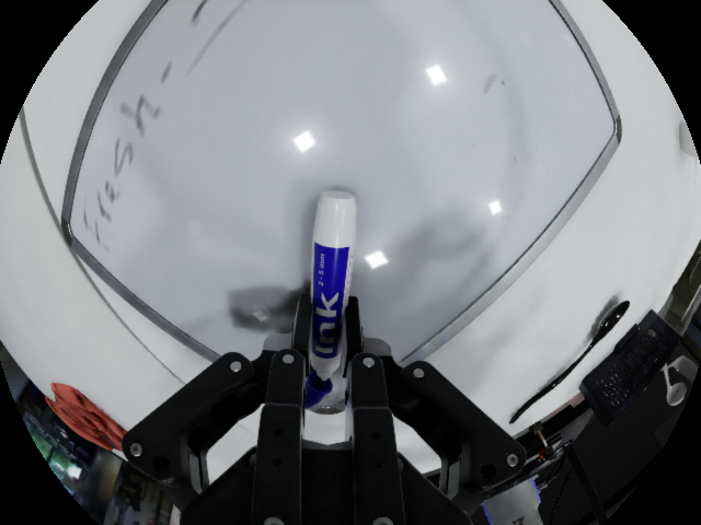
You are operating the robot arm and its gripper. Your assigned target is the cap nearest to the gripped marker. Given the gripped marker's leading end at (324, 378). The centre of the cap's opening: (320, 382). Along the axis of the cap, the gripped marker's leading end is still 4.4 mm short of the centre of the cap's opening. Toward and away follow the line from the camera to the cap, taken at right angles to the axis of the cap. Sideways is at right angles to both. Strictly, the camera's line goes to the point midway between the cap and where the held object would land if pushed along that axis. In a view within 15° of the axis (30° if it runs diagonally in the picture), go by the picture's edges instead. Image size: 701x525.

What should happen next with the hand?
Swing the gripped marker's rear end 20° right and 17° away from the camera, pivoting on its leading end. Then guide it straight in.
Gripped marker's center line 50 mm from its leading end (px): (327, 324)
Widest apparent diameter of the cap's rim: 22 px
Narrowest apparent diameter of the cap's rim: 16 px
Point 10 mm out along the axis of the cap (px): (327, 374)
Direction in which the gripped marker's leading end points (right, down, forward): [-0.11, 0.87, 0.48]
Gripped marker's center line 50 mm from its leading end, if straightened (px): (367, 329)
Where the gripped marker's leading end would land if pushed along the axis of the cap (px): (321, 381)
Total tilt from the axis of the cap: 26°
